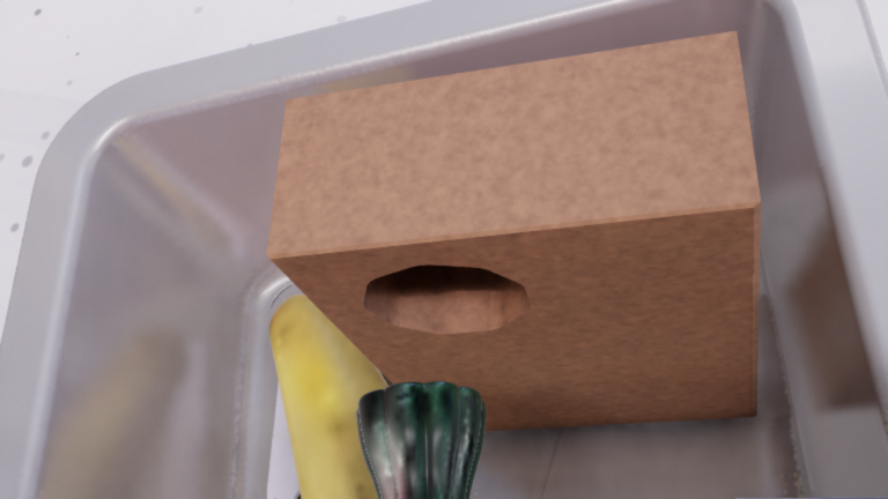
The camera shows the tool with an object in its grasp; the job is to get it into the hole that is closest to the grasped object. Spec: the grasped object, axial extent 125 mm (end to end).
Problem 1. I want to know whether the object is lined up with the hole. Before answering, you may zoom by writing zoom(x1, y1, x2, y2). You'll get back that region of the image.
zoom(280, 169, 610, 499)
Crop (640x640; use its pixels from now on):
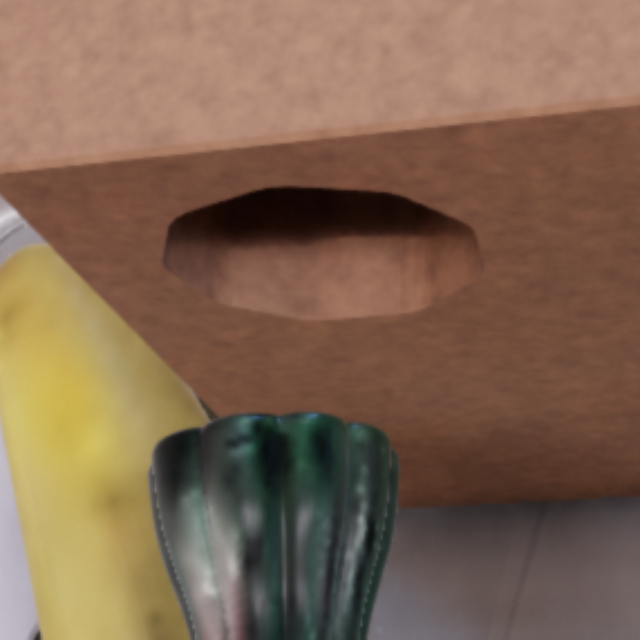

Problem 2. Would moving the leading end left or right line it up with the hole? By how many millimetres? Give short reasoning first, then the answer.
Leading end at x=275, y=444, hole at x=322, y=258
Gap along the axis ≈ 13.7 mm
Pushed straight in, it lands at x=281, y=306
Its miss has a component of 39.1 px left
Scale that way ≈ 10.81 px/mm
Offset = 39.1 / 10.81 = 3.6 mm
Final answer: right, 3.6 mm

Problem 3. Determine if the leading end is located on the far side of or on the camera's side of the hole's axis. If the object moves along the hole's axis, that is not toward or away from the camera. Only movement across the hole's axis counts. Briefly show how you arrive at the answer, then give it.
Leading end at x=275, y=444, hole at x=322, y=258
Gap along the axis ≈ 13.7 mm
Pushed straight in, it lands at x=281, y=306
Its miss has a component of 49.0 px away from the camera
Scale that way ≈ 4.27 px/mm
Offset = 49.0 / 4.27 = 11.5 mm
Final answer: far side

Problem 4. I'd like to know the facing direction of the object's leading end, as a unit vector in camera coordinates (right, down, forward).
[0.02, -0.89, 0.46]

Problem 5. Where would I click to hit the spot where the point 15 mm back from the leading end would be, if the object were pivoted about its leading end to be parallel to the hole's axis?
x=269, y=607
